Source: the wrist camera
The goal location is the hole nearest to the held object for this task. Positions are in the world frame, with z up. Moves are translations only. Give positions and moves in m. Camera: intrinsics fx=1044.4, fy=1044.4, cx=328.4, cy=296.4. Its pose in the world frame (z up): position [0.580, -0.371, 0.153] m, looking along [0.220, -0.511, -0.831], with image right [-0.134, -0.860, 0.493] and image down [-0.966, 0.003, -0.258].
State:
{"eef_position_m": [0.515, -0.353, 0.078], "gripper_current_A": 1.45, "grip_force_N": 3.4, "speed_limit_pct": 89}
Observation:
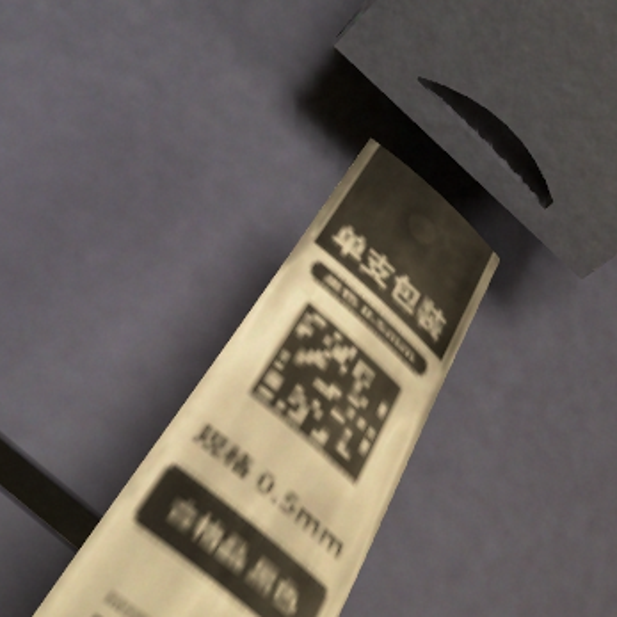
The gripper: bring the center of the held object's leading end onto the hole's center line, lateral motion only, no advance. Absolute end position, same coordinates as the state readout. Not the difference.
[0.513, -0.356, 0.079]
